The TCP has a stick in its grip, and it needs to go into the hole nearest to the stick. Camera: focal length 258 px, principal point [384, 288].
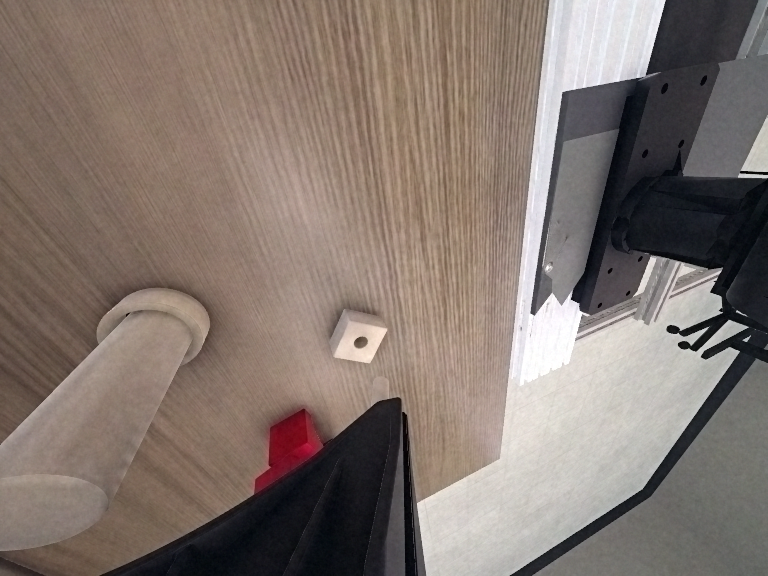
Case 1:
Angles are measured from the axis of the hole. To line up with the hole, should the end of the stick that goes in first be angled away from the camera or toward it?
toward
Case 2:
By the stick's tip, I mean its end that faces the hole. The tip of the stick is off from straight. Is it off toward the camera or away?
away
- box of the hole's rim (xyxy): [354, 336, 367, 348]
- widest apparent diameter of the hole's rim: 14 px
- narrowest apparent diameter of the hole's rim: 11 px
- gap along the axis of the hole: 0.032 m
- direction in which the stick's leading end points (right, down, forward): [0.02, -0.36, 0.93]
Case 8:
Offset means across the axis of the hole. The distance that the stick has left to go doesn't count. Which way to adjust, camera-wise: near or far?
Near.
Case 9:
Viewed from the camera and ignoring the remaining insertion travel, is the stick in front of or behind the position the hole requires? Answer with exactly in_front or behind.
behind
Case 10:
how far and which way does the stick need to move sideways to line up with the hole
2 mm left
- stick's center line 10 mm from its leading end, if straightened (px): [386, 395]
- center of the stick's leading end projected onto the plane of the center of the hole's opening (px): [365, 347]
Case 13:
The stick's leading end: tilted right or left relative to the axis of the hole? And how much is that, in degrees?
right, 18°
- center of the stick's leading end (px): [380, 382]
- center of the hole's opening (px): [361, 342]
